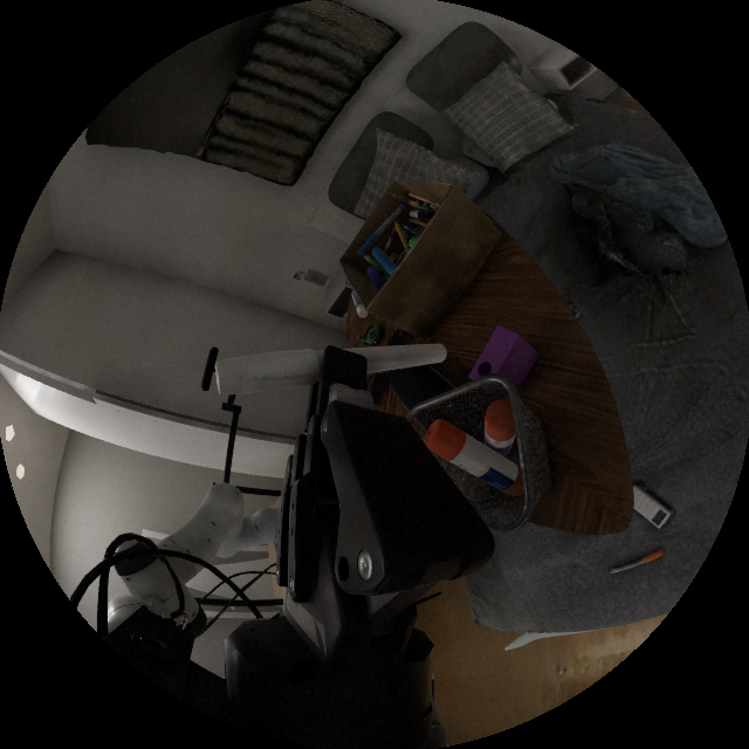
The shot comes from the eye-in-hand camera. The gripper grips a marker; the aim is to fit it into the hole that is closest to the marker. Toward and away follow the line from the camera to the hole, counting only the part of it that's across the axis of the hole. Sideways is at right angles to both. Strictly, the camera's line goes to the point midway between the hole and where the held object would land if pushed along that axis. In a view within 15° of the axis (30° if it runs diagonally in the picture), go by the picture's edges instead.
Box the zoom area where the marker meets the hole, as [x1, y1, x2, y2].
[340, 280, 500, 440]
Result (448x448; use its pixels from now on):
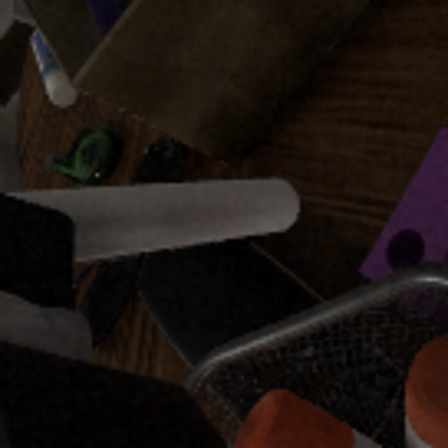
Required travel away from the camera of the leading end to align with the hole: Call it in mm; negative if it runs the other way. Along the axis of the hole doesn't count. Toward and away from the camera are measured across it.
4.4
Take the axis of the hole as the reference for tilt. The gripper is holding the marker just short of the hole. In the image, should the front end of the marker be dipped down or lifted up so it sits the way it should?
down
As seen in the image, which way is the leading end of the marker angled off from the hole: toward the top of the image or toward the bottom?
top
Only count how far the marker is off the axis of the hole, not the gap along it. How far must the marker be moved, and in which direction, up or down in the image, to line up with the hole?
5.0 mm up
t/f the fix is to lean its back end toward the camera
false
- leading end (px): (279, 204)
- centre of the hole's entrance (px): (404, 251)
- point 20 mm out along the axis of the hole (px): (372, 233)
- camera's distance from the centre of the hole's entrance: 24.5 cm
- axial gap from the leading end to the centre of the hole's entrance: 65.5 mm
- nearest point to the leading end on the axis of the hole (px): (278, 182)
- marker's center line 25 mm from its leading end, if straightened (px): (212, 171)
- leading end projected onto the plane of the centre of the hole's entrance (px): (407, 270)
